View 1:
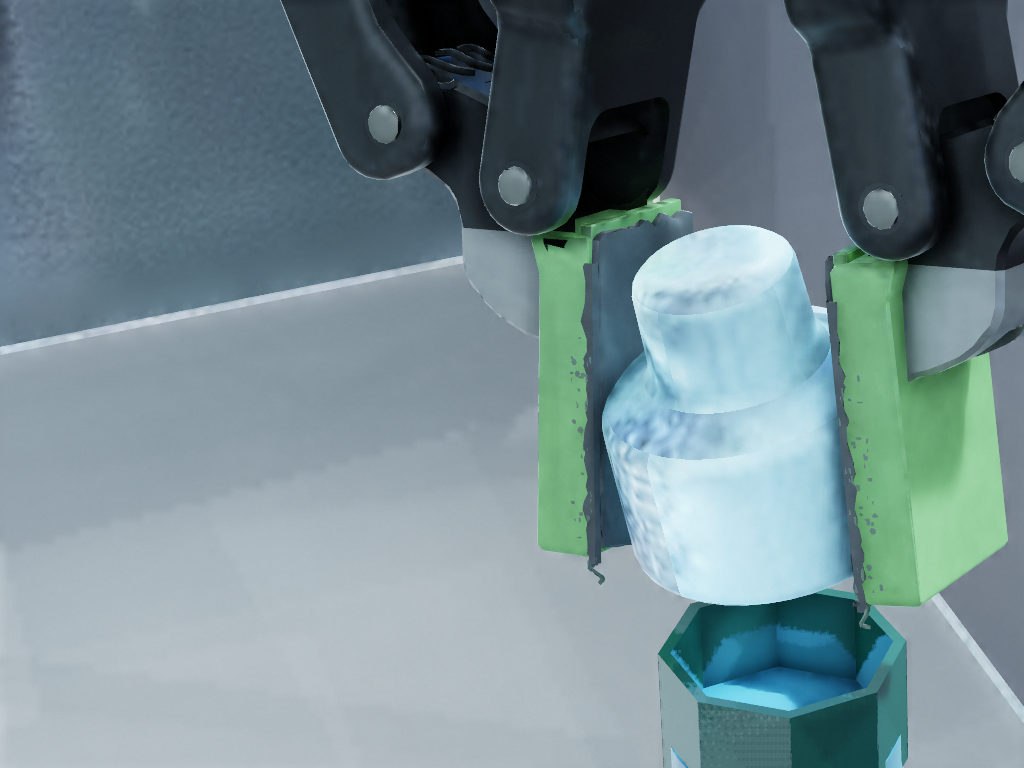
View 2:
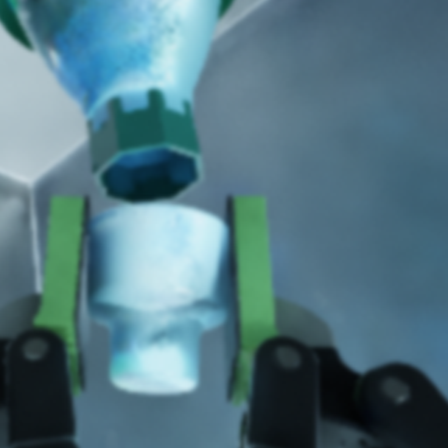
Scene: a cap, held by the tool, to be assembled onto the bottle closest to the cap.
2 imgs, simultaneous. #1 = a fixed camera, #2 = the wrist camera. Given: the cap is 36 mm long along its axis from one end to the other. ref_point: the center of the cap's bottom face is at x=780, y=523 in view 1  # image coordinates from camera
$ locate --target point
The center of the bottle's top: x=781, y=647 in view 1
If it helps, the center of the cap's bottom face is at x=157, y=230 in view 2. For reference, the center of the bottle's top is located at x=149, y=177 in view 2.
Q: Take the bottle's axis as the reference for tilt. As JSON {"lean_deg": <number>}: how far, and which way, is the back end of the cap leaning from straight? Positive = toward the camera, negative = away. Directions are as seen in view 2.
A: {"lean_deg": -5.1}

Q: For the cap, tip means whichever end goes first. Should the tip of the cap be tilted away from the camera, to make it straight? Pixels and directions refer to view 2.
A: Yes

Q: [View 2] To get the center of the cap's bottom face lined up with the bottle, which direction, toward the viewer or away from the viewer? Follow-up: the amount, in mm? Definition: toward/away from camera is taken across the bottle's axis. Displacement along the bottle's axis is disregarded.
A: 1.6 mm away

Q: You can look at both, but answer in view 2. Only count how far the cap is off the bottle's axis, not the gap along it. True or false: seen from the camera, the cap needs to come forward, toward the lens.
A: False

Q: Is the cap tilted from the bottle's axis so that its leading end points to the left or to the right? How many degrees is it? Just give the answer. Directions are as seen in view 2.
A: 10.0 degrees right

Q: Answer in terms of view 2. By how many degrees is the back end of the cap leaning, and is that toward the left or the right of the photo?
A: 10.0°, toward the left.
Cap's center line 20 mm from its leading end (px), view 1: x=742, y=381
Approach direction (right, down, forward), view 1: [0.06, 0.86, 0.50]
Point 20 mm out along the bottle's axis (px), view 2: x=161, y=247
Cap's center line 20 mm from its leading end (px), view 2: x=155, y=313
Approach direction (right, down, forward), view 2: [-0.10, -0.80, 0.59]
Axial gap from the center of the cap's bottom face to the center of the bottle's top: 16.3 mm
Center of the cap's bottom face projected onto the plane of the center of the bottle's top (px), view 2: x=147, y=174
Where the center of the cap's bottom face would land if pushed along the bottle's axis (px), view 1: x=784, y=639
